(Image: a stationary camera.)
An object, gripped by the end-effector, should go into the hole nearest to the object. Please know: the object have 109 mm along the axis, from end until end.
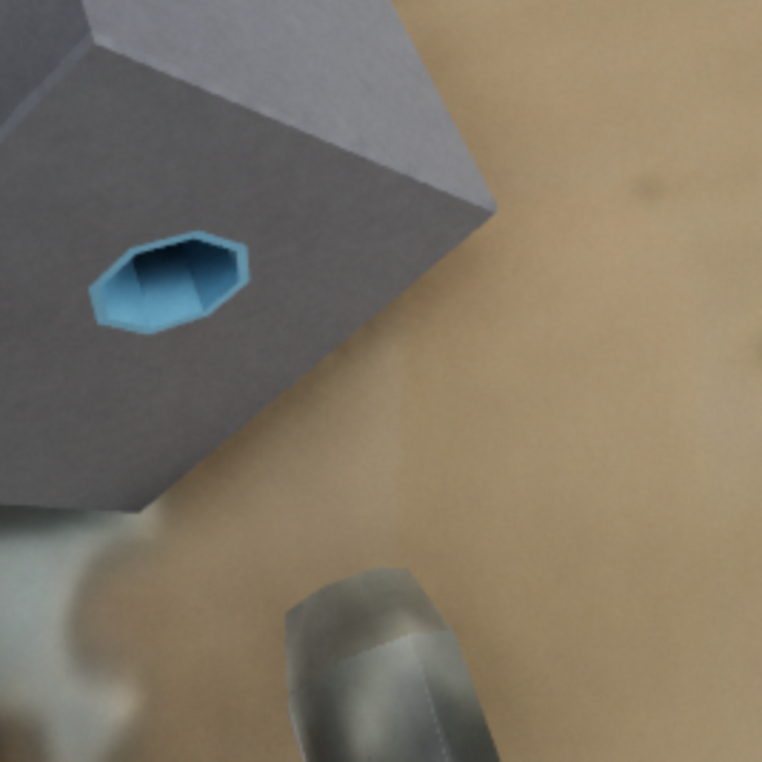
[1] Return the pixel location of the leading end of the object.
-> (346, 598)
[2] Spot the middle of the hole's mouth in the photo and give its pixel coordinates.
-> (172, 284)
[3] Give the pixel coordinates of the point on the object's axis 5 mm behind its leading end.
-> (374, 682)
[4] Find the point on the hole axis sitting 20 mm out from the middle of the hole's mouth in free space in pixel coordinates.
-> (243, 516)
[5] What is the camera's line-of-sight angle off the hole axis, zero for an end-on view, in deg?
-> 56
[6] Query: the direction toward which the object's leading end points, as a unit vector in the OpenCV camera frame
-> [-0.38, -0.76, 0.53]
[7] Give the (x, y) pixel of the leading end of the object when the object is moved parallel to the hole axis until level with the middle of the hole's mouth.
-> (209, 202)
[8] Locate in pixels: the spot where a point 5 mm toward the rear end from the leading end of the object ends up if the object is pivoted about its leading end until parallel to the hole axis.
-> (374, 681)
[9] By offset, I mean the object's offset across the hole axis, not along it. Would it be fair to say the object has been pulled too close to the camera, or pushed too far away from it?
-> pulled
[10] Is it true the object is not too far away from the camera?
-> Yes
